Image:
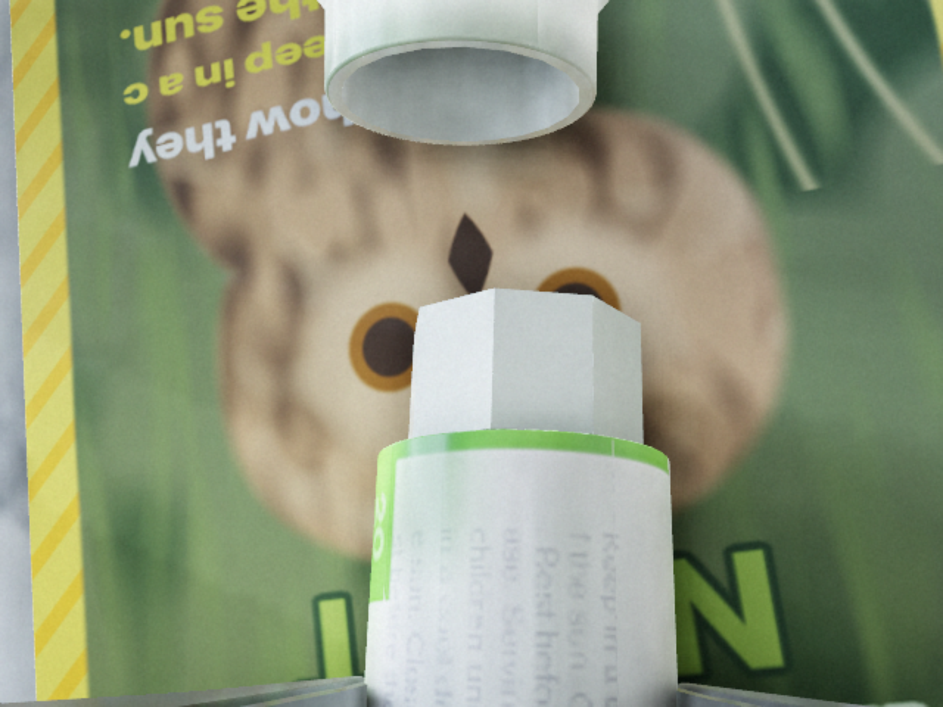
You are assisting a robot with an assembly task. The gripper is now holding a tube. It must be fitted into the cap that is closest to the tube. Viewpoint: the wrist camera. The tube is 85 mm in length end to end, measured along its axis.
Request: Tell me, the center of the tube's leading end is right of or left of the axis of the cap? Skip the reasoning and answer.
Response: Right
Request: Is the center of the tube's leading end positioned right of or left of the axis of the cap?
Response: Right
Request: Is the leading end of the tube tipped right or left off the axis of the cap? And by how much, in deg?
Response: Right, 1°
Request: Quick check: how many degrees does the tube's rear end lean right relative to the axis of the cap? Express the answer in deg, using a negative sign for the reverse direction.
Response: -1
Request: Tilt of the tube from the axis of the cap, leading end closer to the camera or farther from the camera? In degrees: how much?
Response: Farther, 11°
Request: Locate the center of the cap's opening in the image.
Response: (460, 99)
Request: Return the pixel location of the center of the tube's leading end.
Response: (523, 329)
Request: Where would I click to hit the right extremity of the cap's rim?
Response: (579, 99)
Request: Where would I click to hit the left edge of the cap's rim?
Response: (341, 99)
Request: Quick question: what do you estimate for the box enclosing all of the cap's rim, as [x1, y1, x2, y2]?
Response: [341, 47, 577, 140]
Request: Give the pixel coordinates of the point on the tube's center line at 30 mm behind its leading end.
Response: (519, 630)
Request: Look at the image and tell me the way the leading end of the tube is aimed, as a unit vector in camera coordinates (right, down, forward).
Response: [0.03, -0.95, 0.31]
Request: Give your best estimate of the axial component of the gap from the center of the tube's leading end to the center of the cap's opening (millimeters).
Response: 25 mm
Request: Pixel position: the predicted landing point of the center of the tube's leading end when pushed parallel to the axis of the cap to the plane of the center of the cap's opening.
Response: (524, 101)
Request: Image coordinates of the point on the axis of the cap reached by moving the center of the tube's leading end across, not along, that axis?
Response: (457, 328)
